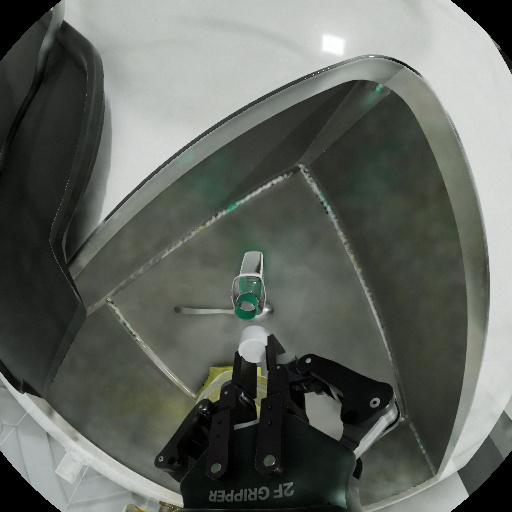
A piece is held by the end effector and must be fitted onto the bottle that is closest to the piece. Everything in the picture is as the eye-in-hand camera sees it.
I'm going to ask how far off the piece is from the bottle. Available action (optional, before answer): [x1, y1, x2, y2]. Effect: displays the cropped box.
[200, 270, 300, 370]
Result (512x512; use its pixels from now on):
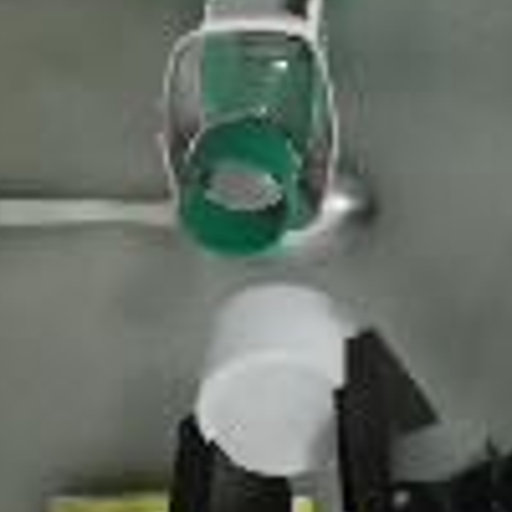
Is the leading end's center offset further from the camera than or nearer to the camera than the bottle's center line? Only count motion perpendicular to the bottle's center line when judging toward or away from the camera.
further
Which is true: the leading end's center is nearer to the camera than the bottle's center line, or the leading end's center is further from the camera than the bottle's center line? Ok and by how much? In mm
7 mm further
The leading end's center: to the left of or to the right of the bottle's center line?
right
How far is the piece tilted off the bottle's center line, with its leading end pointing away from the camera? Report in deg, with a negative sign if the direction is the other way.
1
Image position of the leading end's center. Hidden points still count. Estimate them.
[283, 346]
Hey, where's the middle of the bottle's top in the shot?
[234, 208]
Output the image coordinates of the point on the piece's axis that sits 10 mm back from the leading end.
[279, 384]
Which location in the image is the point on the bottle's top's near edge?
[241, 157]
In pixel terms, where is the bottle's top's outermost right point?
[292, 216]
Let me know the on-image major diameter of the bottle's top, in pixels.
116
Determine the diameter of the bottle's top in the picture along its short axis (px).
98
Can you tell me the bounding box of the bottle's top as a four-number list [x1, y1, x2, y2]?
[177, 157, 292, 257]
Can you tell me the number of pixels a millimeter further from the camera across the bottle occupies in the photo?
4.9
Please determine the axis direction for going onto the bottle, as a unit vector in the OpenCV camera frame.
[0.05, -0.27, 0.96]
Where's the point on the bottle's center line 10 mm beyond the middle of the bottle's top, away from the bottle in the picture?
[229, 238]
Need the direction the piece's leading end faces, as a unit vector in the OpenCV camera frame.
[0.05, -0.25, 0.97]
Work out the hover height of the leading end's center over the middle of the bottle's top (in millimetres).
29
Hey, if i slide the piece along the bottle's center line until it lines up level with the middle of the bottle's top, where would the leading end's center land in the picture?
[292, 249]
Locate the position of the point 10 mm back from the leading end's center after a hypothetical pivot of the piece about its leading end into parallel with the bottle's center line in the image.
[279, 385]
